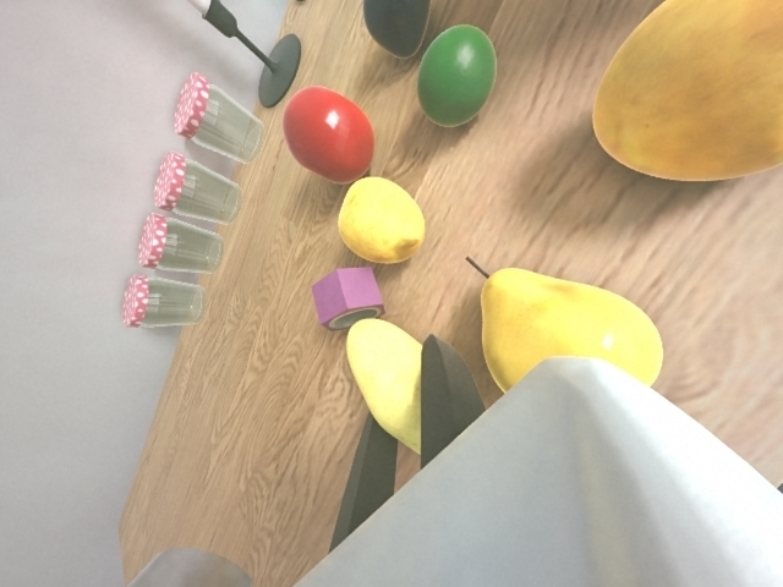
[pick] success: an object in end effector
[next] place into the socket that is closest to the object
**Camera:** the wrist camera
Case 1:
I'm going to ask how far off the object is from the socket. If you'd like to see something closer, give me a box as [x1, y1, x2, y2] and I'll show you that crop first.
[270, 290, 460, 480]
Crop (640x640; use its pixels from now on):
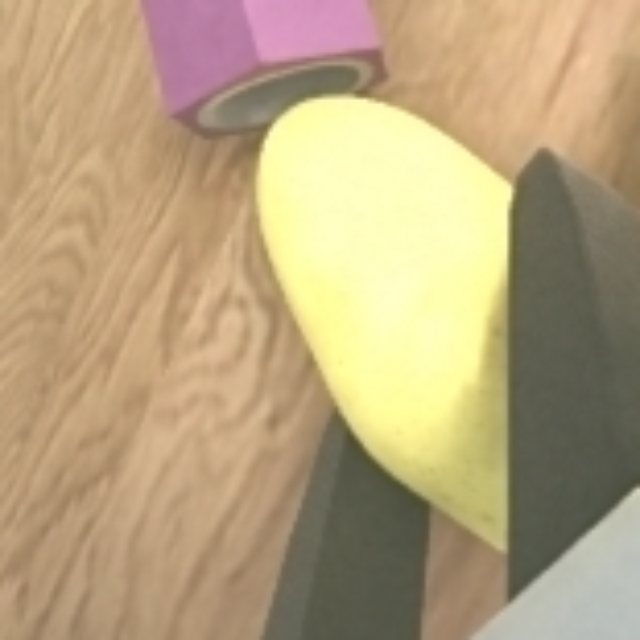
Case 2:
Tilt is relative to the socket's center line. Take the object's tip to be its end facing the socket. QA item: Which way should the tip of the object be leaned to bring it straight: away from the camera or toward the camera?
The tip should be leaned 10° toward the camera.
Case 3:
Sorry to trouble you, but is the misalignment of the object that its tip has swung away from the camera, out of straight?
Yes
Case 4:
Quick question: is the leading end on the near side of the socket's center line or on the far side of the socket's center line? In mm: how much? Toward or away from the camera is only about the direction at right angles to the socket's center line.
Hard to tell from this view: somewhere between 7.0 mm to the near side and 8.0 mm to the far side. I'd look again from closer, or from another side.
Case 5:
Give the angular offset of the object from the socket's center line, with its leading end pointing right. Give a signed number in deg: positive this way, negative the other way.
-22
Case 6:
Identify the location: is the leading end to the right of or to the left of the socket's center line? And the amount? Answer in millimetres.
1.2 mm left
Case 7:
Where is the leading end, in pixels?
(287, 116)
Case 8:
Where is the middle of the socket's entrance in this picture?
(287, 96)
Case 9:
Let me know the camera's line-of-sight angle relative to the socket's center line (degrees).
73
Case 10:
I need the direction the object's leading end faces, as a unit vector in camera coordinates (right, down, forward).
[-0.65, -0.65, 0.39]
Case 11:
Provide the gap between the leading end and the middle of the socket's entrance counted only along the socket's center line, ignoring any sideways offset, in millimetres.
6.0
